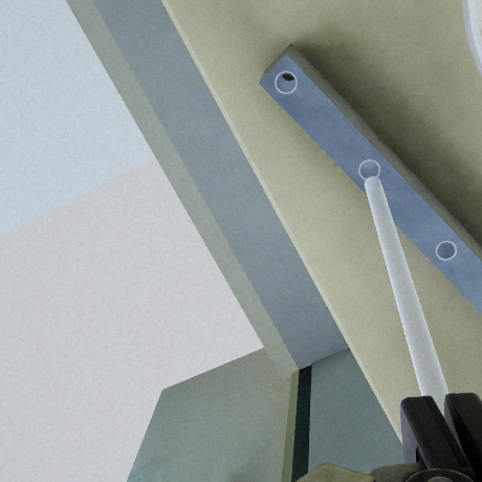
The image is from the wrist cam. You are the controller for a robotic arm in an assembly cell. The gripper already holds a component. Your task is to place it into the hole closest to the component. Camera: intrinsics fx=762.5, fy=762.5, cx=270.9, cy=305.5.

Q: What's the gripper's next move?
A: Swing the component's back end 3° left and 6° closer to the camera, pivoting on its leading end. Move the component 3.5 mm closer to the camera. Then guide it straight in.
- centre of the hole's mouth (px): (369, 170)
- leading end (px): (372, 183)
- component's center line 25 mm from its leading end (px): (381, 213)
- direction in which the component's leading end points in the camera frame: [0.00, -0.52, 0.85]
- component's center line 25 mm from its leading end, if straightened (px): (376, 206)
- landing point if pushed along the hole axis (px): (371, 179)
